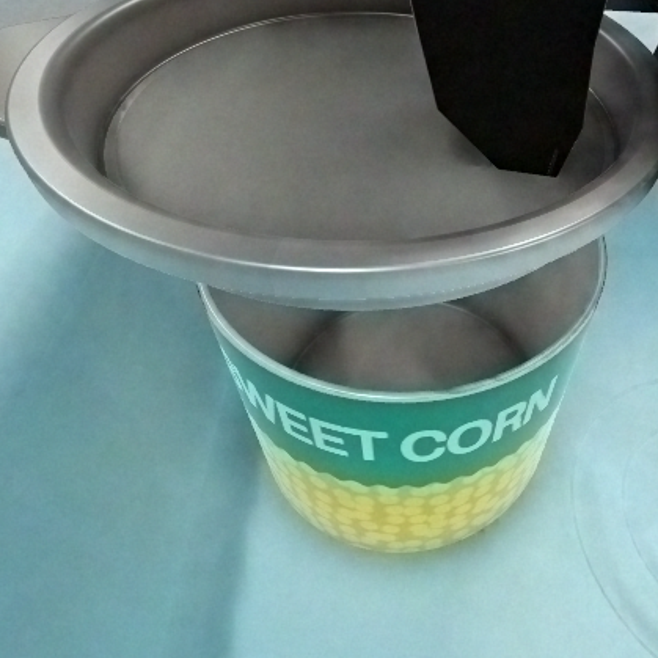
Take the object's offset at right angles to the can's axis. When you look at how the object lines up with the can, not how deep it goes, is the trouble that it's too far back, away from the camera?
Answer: No

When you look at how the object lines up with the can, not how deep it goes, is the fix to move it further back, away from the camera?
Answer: Yes

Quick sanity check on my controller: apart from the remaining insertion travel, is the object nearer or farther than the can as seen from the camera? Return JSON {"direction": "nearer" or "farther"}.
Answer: {"direction": "nearer"}

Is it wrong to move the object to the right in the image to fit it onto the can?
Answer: No
